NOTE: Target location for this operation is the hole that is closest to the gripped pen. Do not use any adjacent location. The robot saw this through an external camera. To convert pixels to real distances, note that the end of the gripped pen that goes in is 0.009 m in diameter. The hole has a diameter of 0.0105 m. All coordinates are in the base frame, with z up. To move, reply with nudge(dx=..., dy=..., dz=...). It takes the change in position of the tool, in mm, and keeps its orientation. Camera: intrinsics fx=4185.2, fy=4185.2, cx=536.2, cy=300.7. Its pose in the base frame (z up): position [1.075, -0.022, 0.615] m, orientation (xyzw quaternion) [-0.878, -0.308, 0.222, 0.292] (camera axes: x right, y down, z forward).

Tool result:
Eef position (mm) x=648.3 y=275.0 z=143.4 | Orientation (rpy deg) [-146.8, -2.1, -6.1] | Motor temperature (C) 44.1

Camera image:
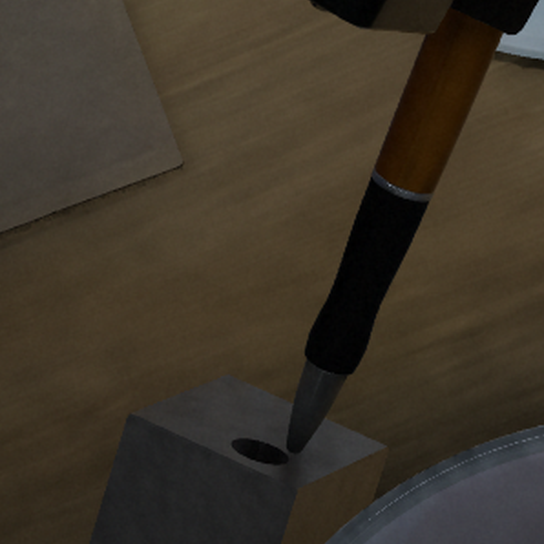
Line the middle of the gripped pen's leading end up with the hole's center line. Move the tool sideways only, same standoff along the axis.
nudge(dx=-2.0, dy=-4.4, dz=4.0)

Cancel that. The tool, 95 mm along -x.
nudge(dx=-95.0, dy=0.0, dz=0.0)
